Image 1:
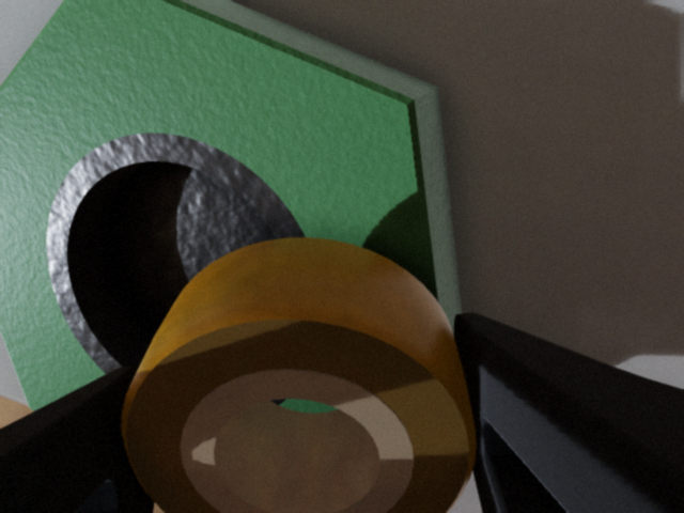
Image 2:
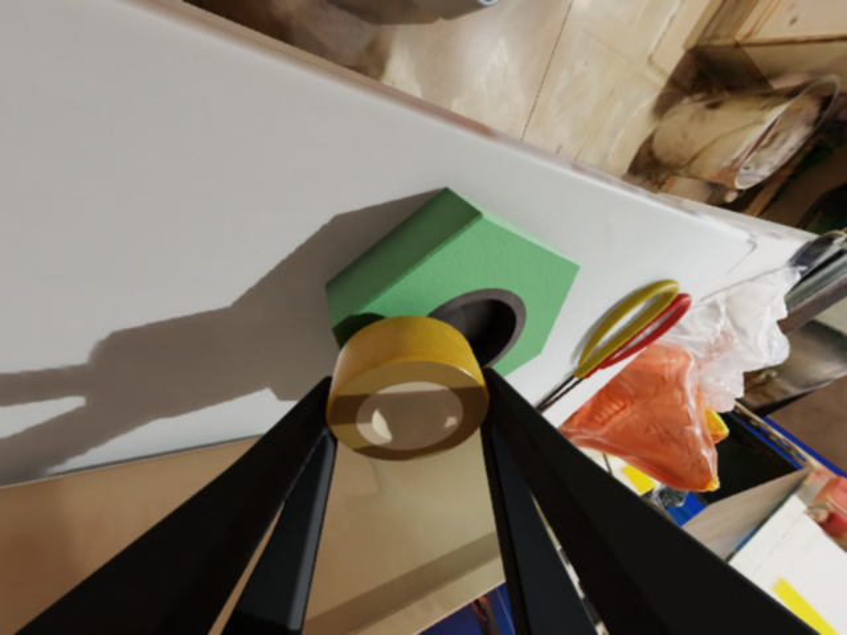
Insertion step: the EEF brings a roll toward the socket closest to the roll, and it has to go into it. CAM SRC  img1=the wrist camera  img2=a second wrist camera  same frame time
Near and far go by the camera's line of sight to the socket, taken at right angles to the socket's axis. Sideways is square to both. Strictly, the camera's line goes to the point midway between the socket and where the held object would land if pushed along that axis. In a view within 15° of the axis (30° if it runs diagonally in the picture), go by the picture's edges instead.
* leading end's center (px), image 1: (310, 362)
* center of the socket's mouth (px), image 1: (176, 290)
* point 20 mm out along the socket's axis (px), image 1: (98, 345)
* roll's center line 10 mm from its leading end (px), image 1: (303, 410)
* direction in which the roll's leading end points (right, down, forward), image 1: [0.04, -0.48, 0.88]
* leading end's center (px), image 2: (406, 369)
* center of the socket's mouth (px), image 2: (465, 345)
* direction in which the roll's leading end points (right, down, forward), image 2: [-0.11, -0.55, 0.83]
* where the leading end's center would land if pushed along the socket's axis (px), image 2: (399, 349)
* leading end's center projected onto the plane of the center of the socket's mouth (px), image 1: (328, 335)
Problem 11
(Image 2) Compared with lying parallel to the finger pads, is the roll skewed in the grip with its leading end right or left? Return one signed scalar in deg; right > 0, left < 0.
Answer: -5
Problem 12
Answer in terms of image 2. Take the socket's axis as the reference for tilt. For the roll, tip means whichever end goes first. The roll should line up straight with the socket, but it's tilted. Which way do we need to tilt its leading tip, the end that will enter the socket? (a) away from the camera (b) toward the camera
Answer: b
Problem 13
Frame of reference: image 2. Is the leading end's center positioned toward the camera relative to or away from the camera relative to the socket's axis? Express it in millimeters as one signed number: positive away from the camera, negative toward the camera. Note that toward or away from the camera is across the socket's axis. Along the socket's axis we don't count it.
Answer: -16.5
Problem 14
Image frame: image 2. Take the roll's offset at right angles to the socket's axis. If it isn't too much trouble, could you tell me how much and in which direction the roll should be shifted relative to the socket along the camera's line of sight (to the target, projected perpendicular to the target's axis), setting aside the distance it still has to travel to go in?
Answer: 16.5 mm away from the camera
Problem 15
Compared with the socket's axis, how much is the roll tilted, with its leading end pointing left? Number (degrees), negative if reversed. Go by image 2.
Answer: -9
